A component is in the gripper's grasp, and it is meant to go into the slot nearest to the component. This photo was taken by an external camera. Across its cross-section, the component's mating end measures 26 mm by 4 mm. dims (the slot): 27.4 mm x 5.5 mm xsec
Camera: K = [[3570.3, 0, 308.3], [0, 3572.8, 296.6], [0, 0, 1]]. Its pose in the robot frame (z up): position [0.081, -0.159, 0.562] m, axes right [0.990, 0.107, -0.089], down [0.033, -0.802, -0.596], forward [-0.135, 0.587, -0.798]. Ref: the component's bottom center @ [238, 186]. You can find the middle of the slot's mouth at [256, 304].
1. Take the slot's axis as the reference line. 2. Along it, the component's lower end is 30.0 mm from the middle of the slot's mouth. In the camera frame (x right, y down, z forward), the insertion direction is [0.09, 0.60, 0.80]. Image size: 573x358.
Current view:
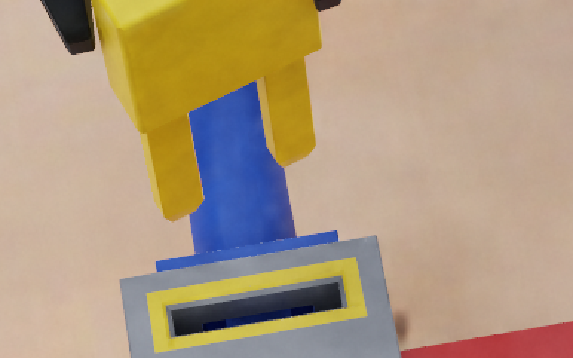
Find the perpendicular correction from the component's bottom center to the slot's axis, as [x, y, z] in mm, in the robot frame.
[-0.2, -0.3, 0.0]
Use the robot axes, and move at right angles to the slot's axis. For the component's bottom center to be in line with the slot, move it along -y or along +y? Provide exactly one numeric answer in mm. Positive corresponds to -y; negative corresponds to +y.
+0.3
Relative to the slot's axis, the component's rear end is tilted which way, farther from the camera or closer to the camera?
Closer
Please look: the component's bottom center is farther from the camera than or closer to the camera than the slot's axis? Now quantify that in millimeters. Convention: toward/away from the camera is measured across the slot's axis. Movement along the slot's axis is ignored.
0.3 mm farther
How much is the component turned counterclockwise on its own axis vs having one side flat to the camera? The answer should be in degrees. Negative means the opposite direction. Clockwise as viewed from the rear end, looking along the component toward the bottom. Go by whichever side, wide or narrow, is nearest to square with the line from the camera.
+19
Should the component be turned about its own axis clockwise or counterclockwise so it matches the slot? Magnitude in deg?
19 degrees clockwise
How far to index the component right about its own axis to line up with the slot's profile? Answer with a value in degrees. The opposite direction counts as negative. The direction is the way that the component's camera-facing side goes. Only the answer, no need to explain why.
-19
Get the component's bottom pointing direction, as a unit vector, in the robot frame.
[-0.03, 0.12, -0.99]
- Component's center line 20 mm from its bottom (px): [225, 115]
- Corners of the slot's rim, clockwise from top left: [165, 303], [340, 273], [347, 306], [170, 336]
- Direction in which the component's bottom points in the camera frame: [0.07, 0.49, 0.87]
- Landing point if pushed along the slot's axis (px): [257, 303]
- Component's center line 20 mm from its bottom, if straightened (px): [223, 102]
